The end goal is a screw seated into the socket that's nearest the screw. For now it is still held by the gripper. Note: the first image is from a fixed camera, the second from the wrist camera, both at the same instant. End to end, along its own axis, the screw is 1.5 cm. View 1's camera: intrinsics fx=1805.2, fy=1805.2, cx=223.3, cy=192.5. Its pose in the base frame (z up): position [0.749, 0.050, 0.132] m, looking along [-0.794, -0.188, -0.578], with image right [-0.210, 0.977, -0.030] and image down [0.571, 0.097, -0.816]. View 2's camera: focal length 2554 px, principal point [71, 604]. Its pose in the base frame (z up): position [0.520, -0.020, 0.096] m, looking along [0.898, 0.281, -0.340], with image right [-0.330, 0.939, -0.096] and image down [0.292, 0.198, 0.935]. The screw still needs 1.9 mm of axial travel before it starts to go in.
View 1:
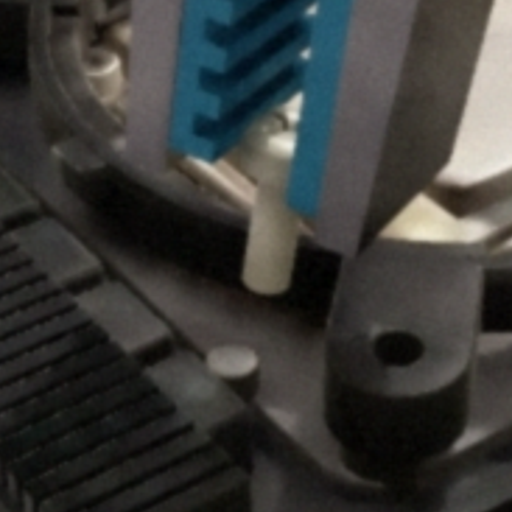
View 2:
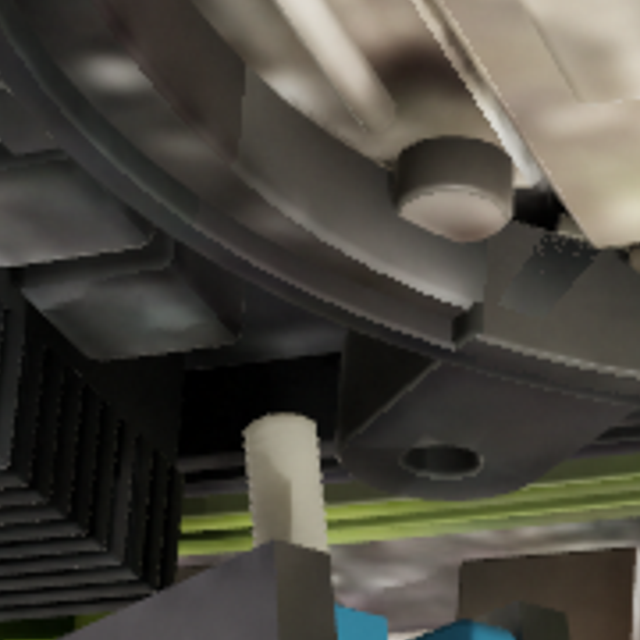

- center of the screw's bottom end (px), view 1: [265, 283]
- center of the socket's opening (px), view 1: [397, 347]
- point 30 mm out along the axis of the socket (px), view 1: [408, 19]
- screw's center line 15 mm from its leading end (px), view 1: [291, 128]
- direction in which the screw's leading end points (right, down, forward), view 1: [-0.12, 0.83, 0.55]
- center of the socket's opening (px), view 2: [441, 462]
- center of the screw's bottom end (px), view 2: [279, 424]
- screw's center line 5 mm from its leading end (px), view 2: [287, 511]
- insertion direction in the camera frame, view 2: [0.10, -0.94, 0.34]
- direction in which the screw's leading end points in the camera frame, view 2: [-0.06, -0.94, 0.35]
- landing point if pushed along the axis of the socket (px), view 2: [281, 391]
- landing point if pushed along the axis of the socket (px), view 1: [265, 301]
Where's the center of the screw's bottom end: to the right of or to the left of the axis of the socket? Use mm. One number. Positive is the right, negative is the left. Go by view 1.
-10.7
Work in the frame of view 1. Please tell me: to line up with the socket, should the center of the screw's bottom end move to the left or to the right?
right
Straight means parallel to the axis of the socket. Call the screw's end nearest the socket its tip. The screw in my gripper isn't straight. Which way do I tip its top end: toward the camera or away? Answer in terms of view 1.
Toward the camera.
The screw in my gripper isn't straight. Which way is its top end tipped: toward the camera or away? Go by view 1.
Away from the camera.
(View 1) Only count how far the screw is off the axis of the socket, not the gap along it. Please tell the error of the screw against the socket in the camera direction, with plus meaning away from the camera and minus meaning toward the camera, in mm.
+5.6 mm
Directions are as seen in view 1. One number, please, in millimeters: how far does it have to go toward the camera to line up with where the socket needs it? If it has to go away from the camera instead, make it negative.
+5.6 mm
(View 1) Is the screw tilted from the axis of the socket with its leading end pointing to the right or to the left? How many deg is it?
left, 9°
